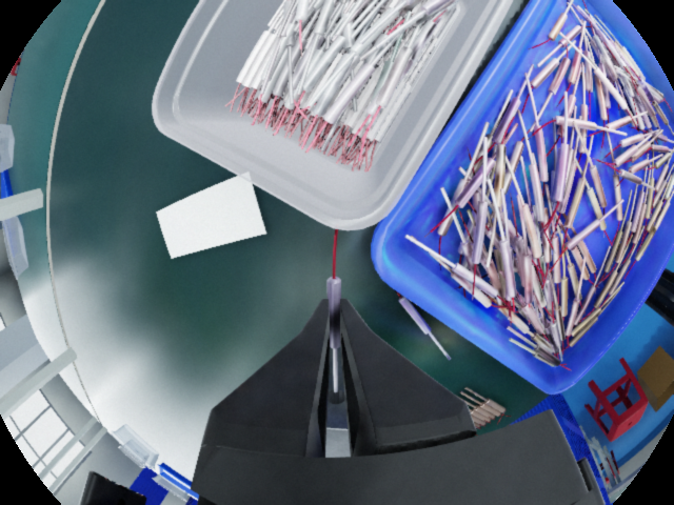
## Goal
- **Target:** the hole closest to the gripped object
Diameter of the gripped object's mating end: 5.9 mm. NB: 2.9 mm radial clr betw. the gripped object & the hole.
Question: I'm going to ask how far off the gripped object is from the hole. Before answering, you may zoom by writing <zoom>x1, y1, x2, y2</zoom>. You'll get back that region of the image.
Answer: <zoom>280, 320, 390, 430</zoom>
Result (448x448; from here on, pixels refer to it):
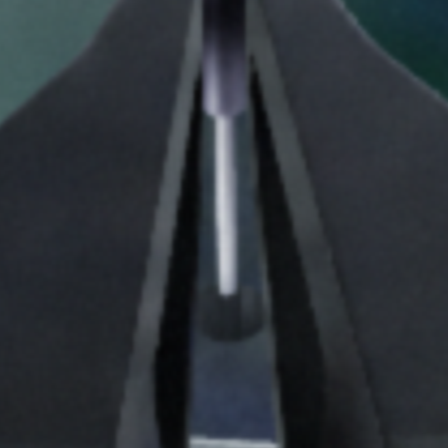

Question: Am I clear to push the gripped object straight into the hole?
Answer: Yes. It's lined up and straight, so slide it straight in.
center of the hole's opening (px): (228, 311)
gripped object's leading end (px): (227, 290)
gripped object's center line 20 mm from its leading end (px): (225, 195)
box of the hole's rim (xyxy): [187, 282, 269, 342]
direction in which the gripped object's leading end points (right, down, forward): [0.01, 0.94, 0.35]
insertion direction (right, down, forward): [0.01, 0.95, 0.32]
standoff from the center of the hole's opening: 0.71 cm
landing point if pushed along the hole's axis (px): (228, 320)
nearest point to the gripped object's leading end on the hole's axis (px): (228, 281)
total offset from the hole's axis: 0.18 cm
